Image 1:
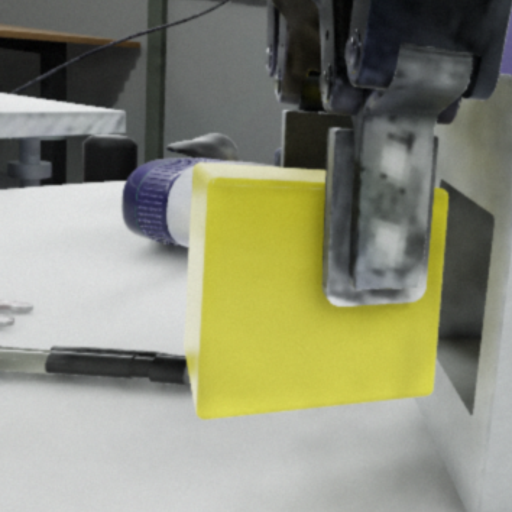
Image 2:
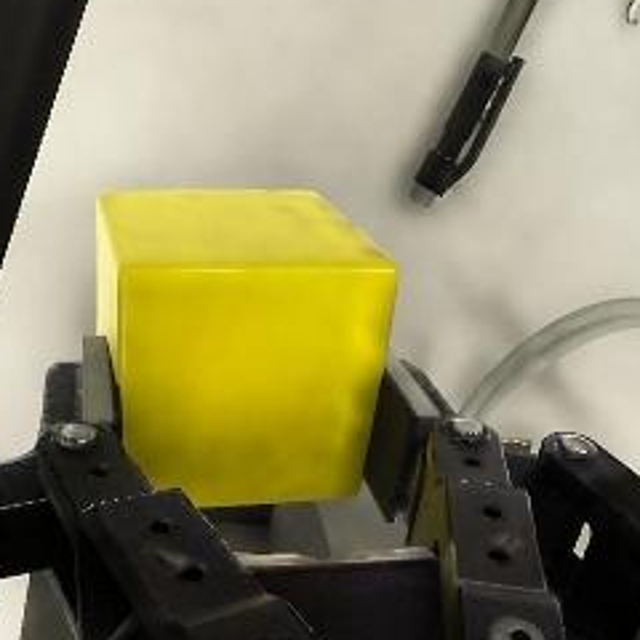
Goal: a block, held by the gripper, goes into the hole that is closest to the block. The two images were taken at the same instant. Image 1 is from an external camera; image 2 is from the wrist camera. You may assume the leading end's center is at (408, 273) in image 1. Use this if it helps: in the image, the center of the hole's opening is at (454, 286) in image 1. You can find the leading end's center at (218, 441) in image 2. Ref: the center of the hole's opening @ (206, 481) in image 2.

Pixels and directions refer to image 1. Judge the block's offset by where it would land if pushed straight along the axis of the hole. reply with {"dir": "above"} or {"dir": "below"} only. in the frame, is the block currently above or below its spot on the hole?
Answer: {"dir": "above"}
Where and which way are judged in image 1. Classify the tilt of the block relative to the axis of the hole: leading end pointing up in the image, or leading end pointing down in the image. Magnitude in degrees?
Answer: 1.0° up
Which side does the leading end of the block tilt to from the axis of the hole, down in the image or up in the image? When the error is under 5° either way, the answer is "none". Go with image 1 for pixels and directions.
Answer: none
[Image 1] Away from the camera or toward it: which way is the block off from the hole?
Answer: toward
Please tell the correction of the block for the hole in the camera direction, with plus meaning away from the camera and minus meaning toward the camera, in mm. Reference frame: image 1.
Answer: +1.2 mm
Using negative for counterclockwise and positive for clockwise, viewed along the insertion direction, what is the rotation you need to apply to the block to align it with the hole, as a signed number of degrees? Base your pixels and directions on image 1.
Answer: +5.8°
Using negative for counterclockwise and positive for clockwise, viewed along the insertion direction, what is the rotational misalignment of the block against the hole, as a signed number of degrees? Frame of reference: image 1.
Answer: -5.8°
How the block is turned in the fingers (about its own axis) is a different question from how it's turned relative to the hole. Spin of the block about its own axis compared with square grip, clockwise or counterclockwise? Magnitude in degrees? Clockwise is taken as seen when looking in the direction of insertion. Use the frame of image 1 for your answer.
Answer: 3.2° counterclockwise
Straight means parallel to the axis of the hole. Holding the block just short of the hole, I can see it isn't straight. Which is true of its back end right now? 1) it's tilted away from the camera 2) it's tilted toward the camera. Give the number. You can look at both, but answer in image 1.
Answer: 2
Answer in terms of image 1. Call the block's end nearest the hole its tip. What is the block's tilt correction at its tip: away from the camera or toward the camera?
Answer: The tip needs 6.5° toward the camera.
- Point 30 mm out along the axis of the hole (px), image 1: (339, 286)
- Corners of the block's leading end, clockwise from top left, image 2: (96, 391), (295, 384), (361, 500), (114, 516)
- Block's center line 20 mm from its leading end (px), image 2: (225, 360)
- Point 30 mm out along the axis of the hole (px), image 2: (231, 365)
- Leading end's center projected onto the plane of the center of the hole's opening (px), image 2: (207, 489)
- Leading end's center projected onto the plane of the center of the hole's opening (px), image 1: (456, 273)
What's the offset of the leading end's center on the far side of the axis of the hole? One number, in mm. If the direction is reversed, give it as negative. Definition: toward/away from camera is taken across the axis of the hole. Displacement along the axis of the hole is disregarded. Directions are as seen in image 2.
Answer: -3.5
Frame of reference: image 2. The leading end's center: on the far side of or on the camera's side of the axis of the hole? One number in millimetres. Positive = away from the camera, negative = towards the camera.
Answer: -3.5
